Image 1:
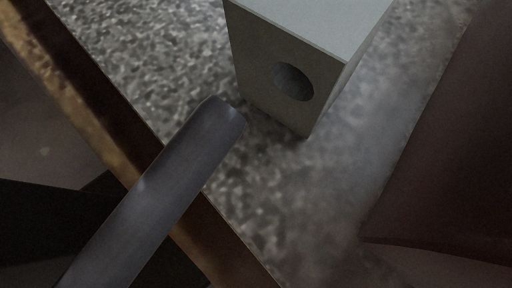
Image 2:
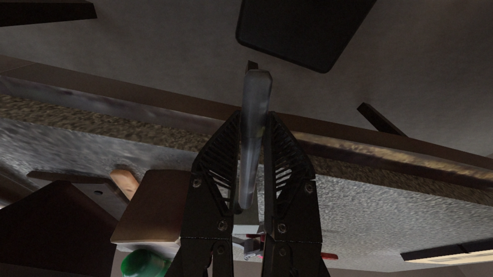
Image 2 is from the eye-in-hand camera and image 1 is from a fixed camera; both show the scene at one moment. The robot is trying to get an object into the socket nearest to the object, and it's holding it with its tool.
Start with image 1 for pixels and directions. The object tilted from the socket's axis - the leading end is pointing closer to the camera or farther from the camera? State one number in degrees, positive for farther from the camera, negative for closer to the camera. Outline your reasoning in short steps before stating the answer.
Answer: If it were straight, the object would be seen about 74° from end-on
It's seen about 81° from end-on
Its rear end leans 81 - 74 = 7° farther from the camera, so its leading end points closer to the camera
Answer: -7
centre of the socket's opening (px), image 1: (291, 82)
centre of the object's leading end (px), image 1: (229, 109)
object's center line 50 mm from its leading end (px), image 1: (123, 245)
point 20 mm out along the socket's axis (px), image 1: (256, 126)
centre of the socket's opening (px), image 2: (237, 207)
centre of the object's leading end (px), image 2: (245, 203)
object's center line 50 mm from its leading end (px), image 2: (248, 174)
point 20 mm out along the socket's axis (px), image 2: (237, 200)
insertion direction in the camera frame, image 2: [-0.05, 0.73, 0.68]
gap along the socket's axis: 21.5 mm
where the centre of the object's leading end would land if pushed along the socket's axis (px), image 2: (244, 210)
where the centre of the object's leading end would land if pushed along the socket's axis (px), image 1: (269, 61)
